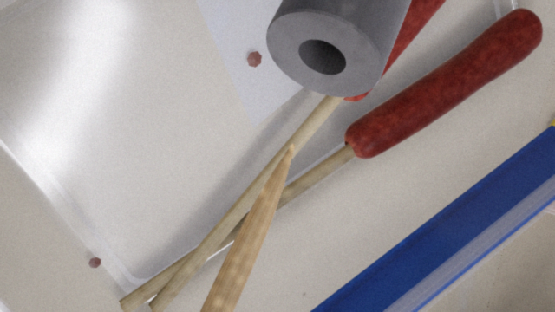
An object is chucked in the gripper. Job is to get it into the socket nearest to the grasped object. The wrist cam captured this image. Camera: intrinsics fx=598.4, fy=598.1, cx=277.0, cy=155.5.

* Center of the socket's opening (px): [322, 57]
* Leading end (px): [294, 142]
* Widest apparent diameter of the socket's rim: 50 px
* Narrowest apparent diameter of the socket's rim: 31 px
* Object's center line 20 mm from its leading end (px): [253, 231]
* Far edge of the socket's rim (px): [315, 71]
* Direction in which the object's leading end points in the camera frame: [0.38, -0.80, 0.46]
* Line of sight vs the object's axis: 61°
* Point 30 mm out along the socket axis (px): [263, 181]
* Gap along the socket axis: 17.6 mm
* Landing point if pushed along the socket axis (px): [325, 74]
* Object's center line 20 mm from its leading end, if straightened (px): [253, 231]
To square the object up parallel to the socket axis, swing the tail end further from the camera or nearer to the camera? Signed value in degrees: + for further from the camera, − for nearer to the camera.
0
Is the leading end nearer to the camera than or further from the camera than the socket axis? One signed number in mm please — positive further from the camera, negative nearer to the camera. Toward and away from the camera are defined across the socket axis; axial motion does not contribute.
4.6
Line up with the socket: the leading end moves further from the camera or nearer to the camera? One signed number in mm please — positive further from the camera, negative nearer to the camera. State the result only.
-4.6
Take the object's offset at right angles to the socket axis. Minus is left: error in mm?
2.1 mm
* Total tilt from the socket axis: 0°
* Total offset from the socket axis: 5.1 mm
